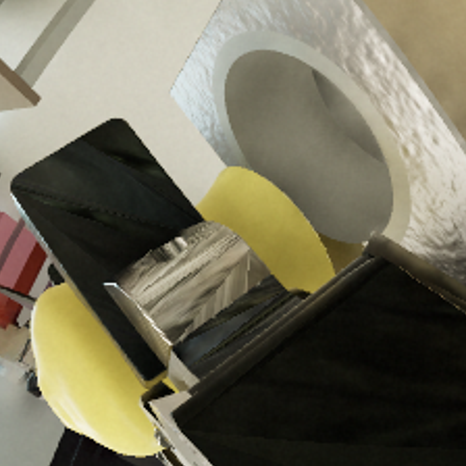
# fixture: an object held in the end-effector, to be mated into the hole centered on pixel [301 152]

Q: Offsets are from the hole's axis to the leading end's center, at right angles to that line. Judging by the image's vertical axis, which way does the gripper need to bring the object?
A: Up
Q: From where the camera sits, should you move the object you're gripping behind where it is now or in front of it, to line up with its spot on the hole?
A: In front
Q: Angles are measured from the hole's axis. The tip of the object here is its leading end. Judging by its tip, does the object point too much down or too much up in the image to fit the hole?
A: down
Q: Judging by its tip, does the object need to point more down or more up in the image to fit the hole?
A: up
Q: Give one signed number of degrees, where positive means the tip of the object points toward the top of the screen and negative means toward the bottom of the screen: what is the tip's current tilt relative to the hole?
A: -4
